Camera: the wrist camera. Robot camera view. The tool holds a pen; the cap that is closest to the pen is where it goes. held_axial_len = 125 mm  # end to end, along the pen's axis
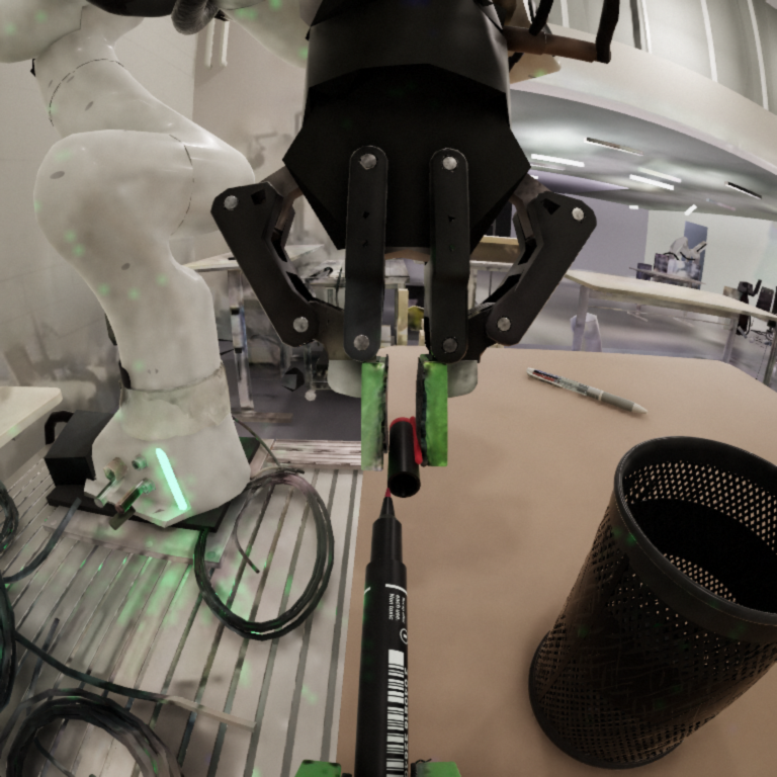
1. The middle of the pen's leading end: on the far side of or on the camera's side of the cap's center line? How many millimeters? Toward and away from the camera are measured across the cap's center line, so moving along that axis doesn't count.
camera's side, 0.5 mm
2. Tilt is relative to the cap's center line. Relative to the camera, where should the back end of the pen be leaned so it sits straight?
Toward the camera
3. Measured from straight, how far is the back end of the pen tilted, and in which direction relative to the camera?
7°, away from the camera
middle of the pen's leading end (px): (388, 488)
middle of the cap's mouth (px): (403, 484)
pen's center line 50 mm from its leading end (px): (384, 634)
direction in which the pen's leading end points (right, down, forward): [0.01, -0.52, 0.86]
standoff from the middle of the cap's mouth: 2.2 mm
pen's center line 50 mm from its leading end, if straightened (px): (384, 621)
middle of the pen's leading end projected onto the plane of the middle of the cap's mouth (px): (388, 483)
